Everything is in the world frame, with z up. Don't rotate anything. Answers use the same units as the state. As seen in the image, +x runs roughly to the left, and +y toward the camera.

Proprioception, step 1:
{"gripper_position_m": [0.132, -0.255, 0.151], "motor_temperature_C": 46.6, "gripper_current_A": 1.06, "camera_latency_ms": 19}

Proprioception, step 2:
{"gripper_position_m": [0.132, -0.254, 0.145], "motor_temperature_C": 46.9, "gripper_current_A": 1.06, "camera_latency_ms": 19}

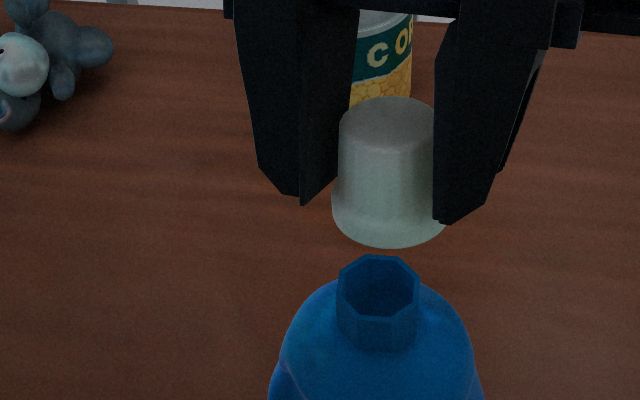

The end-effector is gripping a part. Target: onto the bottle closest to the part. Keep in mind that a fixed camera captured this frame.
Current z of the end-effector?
0.145 m

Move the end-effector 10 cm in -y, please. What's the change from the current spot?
[0.000, -0.100, 0.000]

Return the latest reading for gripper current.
1.06 A

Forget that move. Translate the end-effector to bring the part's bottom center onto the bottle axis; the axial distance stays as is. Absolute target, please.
[0.136, -0.249, 0.145]
